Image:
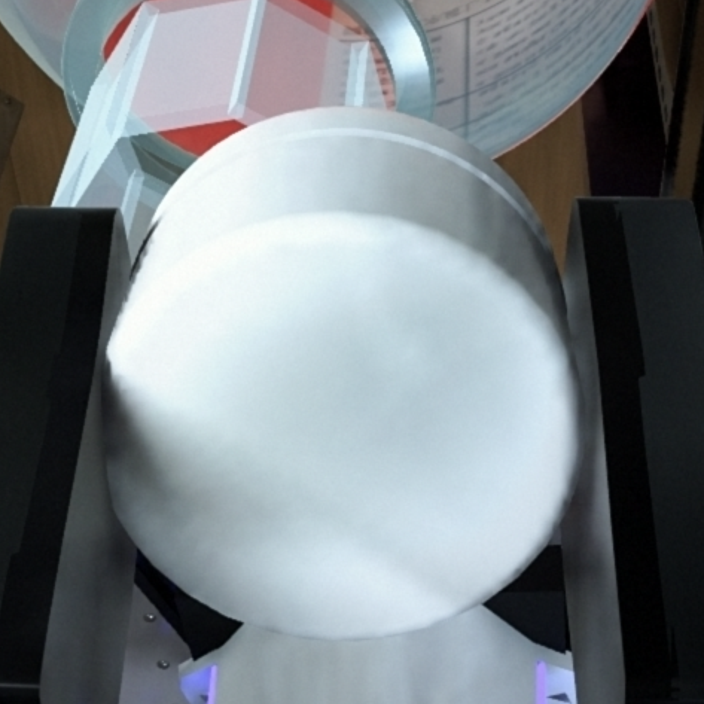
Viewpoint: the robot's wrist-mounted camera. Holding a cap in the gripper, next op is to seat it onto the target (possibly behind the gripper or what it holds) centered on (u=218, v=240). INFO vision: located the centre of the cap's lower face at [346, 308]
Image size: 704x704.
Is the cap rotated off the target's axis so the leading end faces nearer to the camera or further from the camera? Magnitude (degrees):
Further, 18°
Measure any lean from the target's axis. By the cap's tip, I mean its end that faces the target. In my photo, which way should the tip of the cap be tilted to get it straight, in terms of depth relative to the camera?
Toward the camera
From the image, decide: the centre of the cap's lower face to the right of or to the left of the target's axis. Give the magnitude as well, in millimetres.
Right, 10.2 mm
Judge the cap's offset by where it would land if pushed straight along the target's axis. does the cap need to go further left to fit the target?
yes
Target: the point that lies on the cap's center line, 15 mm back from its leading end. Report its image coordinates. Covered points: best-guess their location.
[336, 406]
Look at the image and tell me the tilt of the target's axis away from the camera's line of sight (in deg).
41°
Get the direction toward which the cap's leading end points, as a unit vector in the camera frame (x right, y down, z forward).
[0.05, -0.41, 0.91]
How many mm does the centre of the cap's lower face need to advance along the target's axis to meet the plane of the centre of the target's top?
6.6 mm
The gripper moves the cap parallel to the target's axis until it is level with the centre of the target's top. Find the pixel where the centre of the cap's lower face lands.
[351, 251]
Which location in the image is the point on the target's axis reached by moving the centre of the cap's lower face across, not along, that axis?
[207, 297]
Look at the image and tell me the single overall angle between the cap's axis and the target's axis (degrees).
18°
